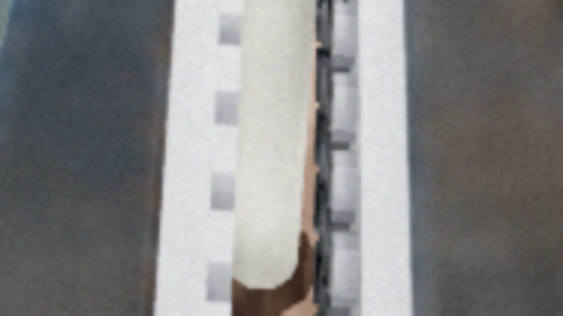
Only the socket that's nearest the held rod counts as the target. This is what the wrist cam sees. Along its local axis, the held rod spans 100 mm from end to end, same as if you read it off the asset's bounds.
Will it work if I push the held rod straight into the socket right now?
Yes. It's lined up and straight, so slide it straight in.

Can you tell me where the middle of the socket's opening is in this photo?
[254, 263]

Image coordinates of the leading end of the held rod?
[261, 259]

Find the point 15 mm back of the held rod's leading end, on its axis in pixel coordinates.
[268, 125]

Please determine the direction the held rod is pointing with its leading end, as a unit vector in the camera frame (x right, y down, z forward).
[-0.01, 0.78, 0.63]

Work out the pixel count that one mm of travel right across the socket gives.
13.5

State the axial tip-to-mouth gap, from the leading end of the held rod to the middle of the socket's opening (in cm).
0.1

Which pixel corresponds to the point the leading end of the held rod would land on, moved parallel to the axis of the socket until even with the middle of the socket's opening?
[260, 266]

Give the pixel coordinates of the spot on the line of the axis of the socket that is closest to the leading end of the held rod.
[254, 256]
